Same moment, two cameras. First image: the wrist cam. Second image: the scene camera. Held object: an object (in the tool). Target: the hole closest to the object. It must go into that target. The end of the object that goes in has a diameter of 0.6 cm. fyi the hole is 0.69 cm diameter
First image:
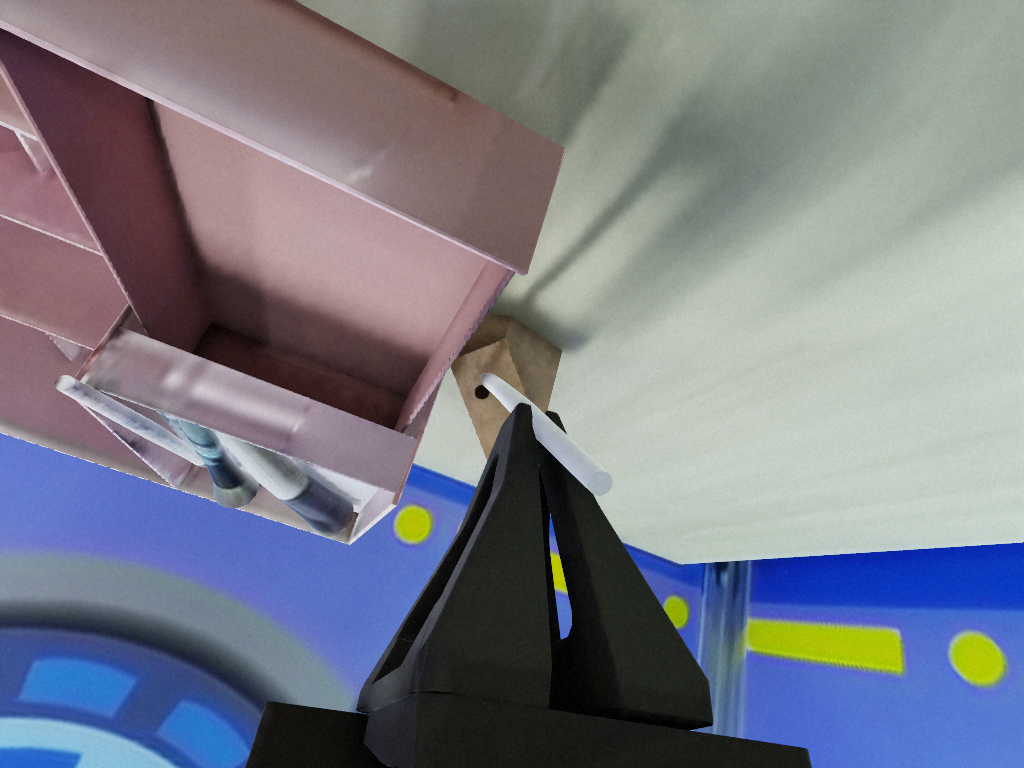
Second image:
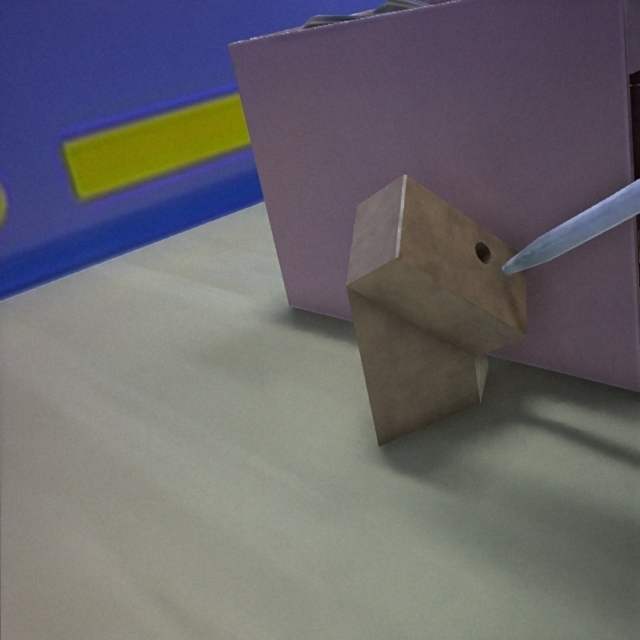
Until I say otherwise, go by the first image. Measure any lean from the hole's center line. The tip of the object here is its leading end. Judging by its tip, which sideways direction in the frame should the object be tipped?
Right
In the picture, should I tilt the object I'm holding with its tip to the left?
No
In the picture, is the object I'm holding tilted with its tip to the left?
Yes
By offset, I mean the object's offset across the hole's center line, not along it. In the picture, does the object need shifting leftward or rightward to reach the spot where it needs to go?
It needs shifting leftward.
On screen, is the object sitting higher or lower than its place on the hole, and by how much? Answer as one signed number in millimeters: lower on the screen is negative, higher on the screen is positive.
+7 mm
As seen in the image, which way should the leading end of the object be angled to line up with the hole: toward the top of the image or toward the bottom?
bottom
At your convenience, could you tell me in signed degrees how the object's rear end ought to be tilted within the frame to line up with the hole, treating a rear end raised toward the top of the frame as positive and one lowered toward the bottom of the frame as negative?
+8°
